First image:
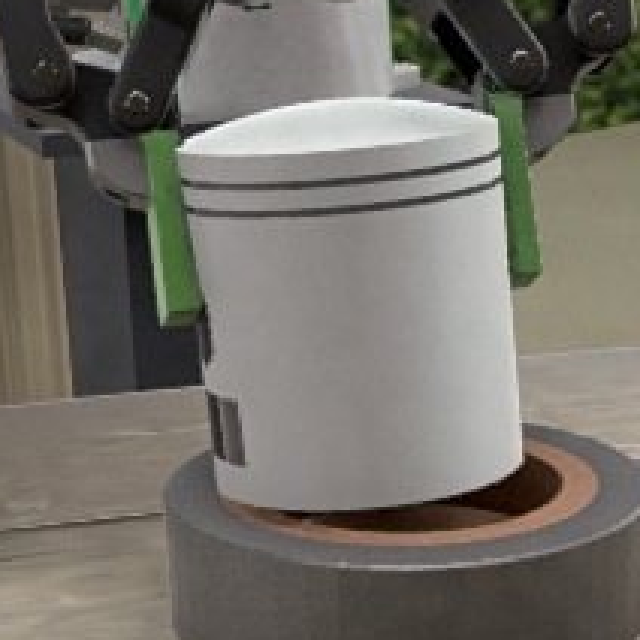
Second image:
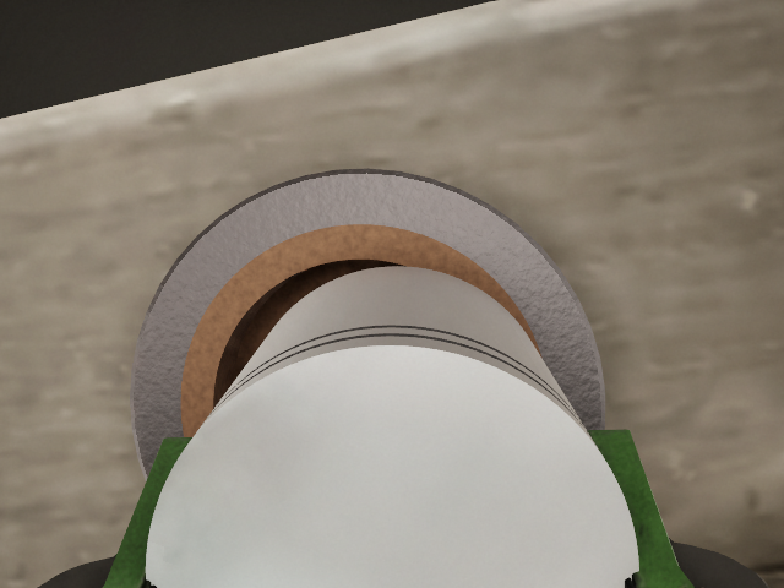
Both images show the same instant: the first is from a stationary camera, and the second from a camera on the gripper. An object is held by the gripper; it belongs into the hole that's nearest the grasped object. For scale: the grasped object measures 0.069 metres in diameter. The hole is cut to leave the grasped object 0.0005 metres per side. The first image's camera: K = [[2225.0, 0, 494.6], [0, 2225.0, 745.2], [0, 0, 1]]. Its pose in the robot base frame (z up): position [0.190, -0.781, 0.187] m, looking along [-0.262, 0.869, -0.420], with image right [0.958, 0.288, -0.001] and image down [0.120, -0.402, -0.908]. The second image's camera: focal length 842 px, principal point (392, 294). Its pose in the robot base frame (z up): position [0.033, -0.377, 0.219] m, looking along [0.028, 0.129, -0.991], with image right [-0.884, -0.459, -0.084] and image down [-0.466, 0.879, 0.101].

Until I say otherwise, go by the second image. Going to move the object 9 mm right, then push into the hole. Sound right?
No. That move goes the wrong way. Tilt the object's back end 4 deg left and 4 deg up in the image, pivoting on its leading end. Move the object 9 mm left. Then push it straight in.
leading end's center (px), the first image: (370, 468)
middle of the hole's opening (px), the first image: (408, 482)
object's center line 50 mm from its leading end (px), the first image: (347, 244)
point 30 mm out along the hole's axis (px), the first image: (406, 352)
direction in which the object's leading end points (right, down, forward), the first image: [0.08, 0.93, 0.36]
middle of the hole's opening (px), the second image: (361, 410)
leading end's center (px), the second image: (397, 417)
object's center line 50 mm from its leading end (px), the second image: (394, 512)
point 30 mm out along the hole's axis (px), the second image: (343, 447)
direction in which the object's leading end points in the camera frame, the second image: [0.02, -0.18, 0.98]
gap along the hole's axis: 3 mm
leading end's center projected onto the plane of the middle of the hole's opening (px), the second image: (399, 413)
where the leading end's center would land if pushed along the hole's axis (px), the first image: (370, 483)
